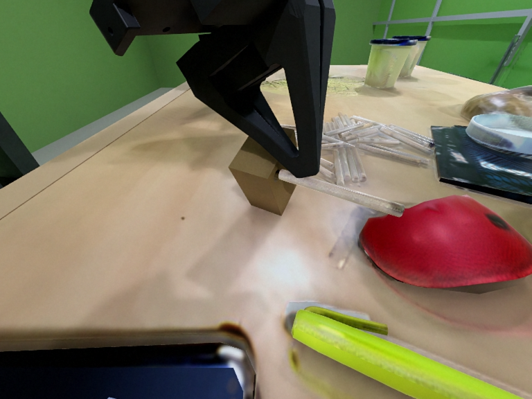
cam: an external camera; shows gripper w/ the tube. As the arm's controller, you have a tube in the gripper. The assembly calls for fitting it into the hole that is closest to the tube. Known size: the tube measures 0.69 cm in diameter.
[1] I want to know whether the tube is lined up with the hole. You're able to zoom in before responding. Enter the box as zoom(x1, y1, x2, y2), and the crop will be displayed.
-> zoom(240, 130, 340, 230)
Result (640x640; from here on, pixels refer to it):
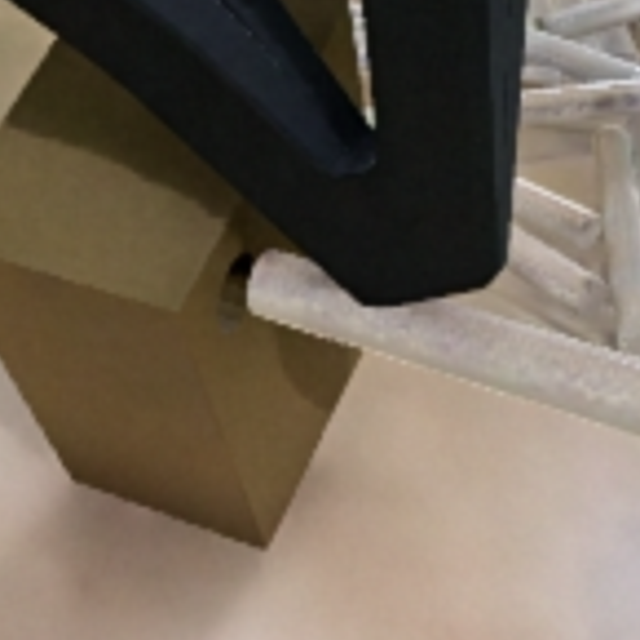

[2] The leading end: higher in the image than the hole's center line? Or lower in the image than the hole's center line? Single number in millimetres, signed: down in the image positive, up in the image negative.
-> -1.8

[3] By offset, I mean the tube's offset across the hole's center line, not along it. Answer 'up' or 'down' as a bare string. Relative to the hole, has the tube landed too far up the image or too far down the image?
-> up
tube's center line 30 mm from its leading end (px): [543, 368]
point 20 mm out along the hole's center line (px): [416, 344]
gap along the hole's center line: 2.8 mm

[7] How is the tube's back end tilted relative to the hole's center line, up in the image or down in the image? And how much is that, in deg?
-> down, 1 deg

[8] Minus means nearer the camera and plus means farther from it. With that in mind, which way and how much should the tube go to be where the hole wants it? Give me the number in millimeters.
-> +1.9 mm

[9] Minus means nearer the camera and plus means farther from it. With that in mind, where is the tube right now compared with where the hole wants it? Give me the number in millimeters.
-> -1.9 mm
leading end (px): [259, 280]
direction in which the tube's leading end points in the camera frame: [-0.87, -0.32, 0.38]
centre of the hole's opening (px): [236, 292]
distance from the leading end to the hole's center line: 2.6 mm
